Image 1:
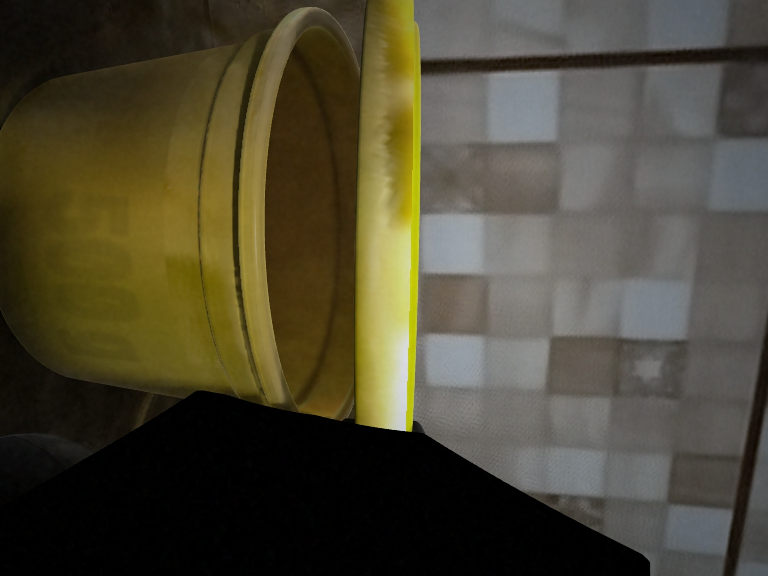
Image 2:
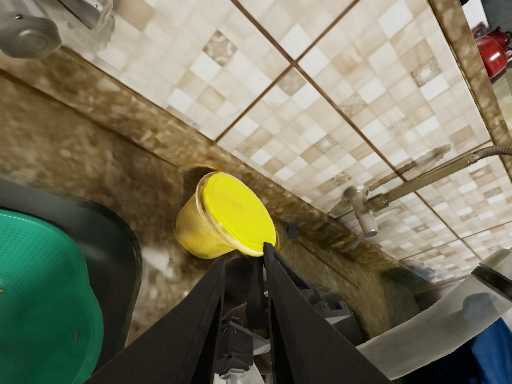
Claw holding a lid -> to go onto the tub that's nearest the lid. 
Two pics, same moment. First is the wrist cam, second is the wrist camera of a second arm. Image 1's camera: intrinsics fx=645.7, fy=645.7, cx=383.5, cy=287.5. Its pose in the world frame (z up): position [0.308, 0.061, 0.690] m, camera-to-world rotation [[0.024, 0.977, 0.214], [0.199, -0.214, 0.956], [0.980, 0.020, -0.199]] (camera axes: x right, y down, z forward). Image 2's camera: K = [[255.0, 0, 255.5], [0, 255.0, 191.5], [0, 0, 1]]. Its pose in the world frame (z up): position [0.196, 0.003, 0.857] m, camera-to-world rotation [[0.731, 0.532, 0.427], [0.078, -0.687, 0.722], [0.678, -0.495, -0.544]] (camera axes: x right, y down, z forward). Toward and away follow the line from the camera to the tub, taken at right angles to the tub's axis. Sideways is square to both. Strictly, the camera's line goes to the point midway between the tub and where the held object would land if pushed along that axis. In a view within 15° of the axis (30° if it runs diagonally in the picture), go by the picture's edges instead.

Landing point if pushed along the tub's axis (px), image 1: x=318, y=247

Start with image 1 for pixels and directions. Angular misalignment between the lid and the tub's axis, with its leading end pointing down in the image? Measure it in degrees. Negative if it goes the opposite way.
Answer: -1
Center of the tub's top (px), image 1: x=338, y=231
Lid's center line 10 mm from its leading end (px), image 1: x=410, y=248
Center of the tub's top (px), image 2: x=234, y=207
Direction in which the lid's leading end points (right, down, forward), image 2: [-0.71, 0.59, 0.39]

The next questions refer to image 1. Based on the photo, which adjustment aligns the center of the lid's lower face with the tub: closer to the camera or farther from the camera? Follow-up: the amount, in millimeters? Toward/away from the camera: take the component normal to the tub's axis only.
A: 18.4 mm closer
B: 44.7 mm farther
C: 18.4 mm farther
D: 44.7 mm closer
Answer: C

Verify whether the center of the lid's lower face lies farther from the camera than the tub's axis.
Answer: No
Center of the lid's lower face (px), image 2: x=239, y=214

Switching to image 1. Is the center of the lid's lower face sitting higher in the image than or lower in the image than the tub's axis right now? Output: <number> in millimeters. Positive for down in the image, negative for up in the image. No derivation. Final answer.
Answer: 4.2

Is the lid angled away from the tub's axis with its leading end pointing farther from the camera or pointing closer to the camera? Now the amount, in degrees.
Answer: Closer, 10°

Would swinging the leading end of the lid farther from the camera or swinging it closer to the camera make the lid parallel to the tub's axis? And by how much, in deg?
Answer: Farther, 10°
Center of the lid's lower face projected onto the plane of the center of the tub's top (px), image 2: x=232, y=218
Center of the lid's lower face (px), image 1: x=369, y=247
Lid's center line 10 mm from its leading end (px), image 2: x=244, y=209
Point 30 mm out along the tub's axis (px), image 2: x=249, y=196
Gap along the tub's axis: 13.0 mm
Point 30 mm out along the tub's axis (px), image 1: x=447, y=231
